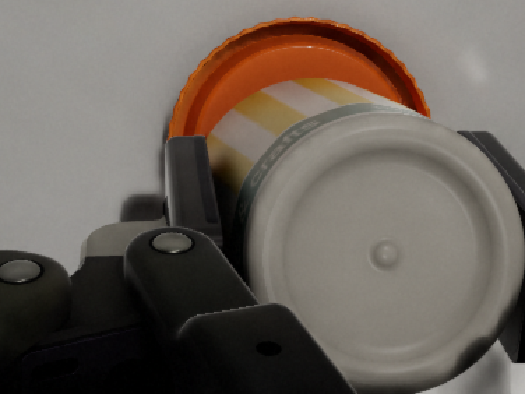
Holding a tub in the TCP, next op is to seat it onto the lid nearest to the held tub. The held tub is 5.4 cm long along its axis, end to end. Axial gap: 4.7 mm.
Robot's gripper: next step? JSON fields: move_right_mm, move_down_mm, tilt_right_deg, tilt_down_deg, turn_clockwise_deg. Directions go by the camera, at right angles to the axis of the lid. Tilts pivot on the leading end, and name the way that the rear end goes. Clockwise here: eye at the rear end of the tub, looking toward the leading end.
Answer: {"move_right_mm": -1.0, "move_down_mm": -9.0, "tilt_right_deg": -1, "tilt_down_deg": -1, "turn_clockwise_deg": 0}

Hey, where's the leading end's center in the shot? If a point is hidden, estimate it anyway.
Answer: [313, 203]

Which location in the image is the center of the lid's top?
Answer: [303, 153]

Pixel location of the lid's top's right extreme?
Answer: [414, 152]

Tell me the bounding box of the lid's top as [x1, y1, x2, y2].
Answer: [191, 41, 414, 265]

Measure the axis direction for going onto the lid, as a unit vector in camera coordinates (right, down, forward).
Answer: [-0.05, 0.03, 1.00]

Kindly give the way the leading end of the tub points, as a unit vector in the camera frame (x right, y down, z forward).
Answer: [-0.07, 0.01, 1.00]

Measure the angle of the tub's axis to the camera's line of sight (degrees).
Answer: 13°

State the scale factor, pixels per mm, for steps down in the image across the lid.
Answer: 5.3

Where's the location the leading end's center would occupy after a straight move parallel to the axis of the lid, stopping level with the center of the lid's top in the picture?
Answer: [309, 201]

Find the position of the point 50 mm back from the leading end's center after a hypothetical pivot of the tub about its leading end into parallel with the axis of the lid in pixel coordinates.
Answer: [375, 245]

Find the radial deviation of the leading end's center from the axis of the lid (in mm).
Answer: 9.1 mm
